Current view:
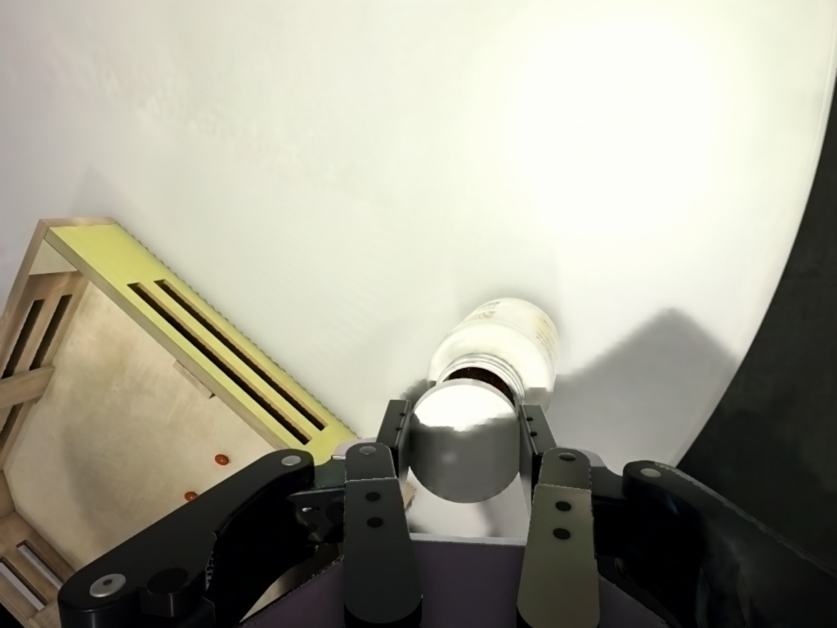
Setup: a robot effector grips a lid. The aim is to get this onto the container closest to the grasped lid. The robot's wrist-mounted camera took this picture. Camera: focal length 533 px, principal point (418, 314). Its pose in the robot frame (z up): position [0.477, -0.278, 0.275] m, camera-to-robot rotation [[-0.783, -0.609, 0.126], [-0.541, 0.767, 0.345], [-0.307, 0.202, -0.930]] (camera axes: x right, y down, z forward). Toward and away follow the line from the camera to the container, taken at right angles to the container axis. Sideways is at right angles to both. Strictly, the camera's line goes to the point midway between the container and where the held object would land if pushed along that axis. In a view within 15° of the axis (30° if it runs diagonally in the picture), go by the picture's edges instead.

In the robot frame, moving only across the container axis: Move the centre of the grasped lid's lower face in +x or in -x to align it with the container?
+x
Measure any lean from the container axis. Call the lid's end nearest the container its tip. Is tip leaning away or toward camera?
away
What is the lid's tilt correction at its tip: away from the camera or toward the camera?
The tip needs 15° toward the camera.
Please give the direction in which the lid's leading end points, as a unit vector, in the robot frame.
[0.09, 0.27, -0.96]
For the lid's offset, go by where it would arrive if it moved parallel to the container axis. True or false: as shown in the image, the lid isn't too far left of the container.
True
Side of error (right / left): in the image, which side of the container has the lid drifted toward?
Right
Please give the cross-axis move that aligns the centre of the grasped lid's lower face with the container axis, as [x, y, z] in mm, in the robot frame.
[1.9, 1.2, 0.0]
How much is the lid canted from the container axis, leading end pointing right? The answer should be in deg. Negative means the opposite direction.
-7
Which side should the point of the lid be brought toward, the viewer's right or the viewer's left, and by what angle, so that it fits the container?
The viewer's right, 7°
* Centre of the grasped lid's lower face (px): (464, 435)
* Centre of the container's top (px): (475, 404)
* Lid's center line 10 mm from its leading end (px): (464, 443)
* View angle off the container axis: 24°
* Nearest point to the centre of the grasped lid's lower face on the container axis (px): (457, 434)
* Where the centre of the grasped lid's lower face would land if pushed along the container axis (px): (480, 405)
